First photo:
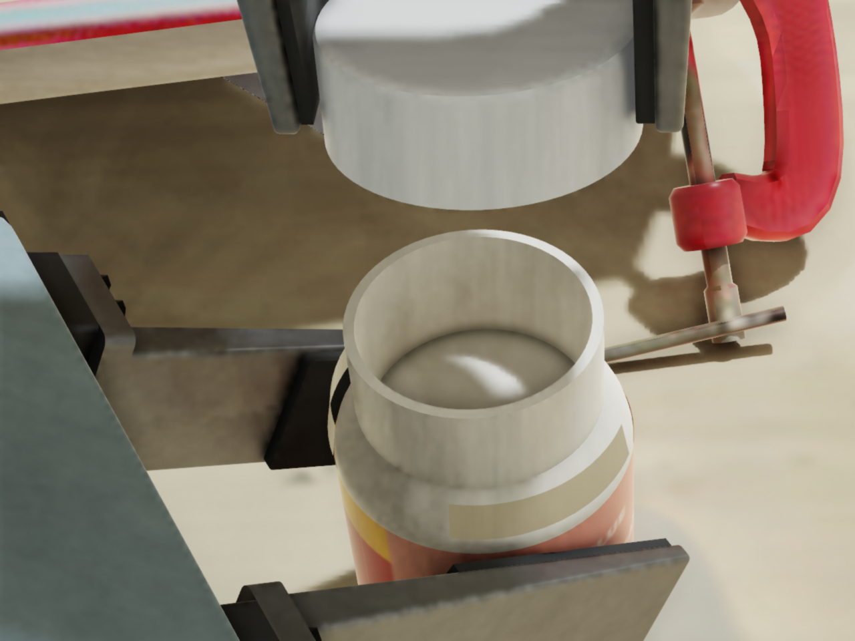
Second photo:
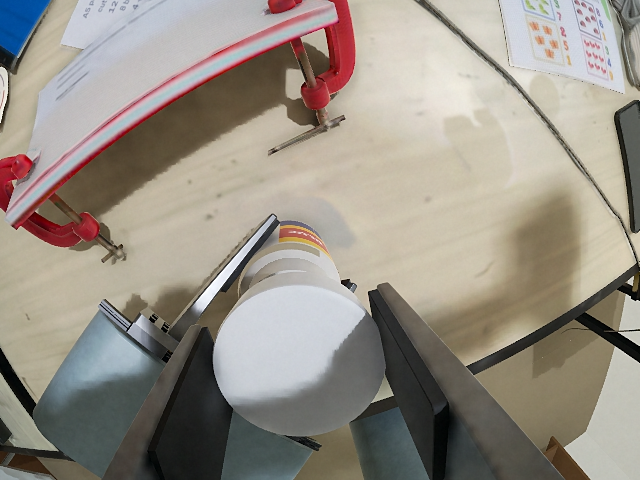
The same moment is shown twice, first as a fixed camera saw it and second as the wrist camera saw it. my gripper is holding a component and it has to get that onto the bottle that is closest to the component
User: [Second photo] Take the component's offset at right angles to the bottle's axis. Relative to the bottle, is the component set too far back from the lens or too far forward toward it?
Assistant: Too far forward toward the lens, 9 mm.
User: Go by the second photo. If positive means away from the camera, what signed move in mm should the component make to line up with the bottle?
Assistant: +9 mm
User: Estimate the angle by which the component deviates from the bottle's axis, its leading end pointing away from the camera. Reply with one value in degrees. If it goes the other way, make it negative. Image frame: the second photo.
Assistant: 10
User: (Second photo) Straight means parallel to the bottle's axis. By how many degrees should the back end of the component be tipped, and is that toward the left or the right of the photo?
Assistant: 2°, toward the right.
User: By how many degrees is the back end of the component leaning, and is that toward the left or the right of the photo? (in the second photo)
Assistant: 2°, toward the left.
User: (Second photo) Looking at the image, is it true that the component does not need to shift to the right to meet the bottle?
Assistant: Yes
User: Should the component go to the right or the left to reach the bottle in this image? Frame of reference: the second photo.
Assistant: The left
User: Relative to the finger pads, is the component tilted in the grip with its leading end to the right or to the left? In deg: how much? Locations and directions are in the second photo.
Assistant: left, 1°
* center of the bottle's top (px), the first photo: (472,318)
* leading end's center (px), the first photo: (482,124)
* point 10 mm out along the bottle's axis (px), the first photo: (468,278)
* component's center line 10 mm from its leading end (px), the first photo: (479,70)
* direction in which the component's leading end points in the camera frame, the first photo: [0.07, 0.81, 0.59]
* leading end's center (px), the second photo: (299,344)
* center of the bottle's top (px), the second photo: (292,316)
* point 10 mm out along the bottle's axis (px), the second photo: (292,327)
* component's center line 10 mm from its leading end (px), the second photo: (299,356)
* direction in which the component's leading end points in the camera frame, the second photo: [-0.06, -0.07, 1.00]
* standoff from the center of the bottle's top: 38 mm
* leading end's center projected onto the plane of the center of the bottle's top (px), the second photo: (295,299)
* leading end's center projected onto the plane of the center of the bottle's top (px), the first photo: (497,286)
